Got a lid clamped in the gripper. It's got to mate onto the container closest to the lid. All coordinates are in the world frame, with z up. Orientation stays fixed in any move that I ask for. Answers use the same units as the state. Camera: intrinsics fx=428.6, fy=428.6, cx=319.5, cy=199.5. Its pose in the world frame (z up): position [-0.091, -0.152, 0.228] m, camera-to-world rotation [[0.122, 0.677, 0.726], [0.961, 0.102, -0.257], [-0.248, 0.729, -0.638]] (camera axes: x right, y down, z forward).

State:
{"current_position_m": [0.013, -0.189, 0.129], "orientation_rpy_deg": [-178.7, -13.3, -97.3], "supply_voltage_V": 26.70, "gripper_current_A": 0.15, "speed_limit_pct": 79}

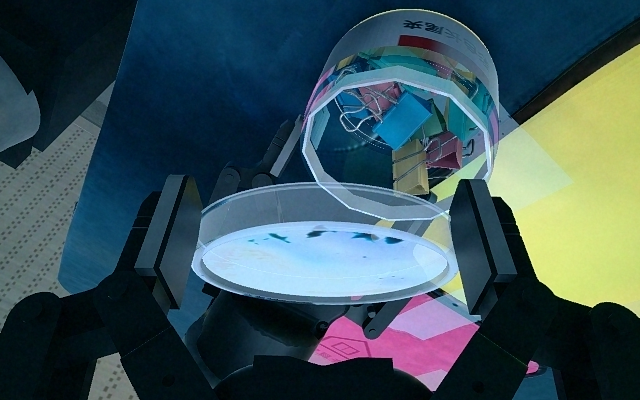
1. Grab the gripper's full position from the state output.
[0.013, -0.189, 0.129]
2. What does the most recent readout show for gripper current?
0.15 A
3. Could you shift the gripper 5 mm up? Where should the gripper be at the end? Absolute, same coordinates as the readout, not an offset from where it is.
[0.013, -0.189, 0.134]
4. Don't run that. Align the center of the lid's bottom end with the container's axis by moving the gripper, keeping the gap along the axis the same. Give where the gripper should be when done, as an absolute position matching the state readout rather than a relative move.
[0.025, -0.171, 0.129]
